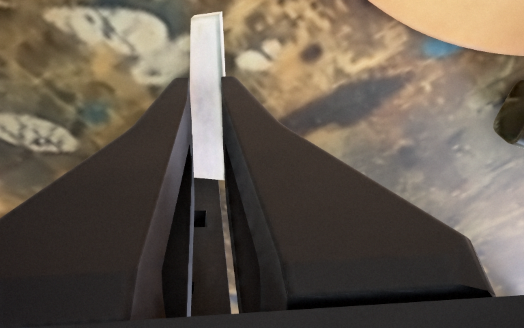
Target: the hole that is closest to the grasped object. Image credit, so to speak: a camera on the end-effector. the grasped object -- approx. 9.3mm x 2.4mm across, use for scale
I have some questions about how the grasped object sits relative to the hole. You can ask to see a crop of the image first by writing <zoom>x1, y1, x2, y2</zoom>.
<zoom>60, 28, 360, 328</zoom>
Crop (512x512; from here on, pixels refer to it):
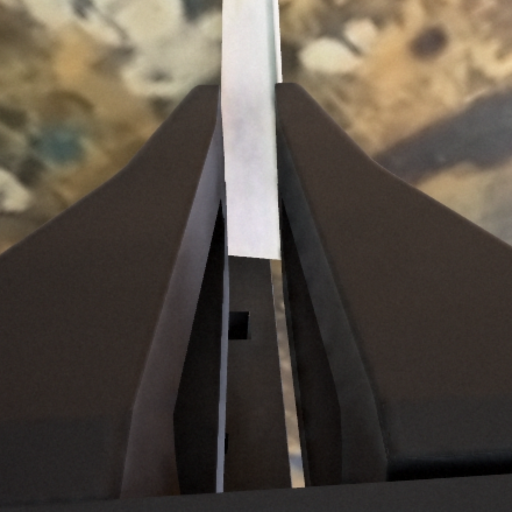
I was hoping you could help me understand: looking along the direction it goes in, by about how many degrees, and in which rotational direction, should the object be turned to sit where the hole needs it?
19° counterclockwise
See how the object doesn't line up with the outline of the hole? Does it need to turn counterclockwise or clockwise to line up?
counterclockwise
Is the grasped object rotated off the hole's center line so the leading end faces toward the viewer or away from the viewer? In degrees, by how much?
Toward, 13°
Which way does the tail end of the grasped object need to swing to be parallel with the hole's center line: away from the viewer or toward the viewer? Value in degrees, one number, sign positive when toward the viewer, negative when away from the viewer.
13
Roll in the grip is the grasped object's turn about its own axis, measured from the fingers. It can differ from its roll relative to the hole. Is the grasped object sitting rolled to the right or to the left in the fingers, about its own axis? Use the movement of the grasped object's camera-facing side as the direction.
Left
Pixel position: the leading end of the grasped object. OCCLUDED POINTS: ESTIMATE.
(254, 253)
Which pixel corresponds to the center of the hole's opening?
(207, 325)
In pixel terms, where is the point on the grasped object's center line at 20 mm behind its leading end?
(251, 114)
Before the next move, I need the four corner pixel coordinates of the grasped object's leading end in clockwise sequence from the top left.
(223, 245), (290, 253), (286, 262), (218, 254)
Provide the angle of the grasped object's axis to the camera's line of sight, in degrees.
59°
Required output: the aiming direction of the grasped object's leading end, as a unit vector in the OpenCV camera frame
[-0.03, 0.87, 0.50]
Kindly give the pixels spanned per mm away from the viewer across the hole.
5.3
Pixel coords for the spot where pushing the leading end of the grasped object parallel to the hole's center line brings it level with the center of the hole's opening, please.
(248, 329)
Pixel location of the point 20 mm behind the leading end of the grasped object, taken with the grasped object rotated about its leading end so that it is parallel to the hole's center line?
(264, 134)
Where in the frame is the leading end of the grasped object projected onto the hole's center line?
(210, 249)
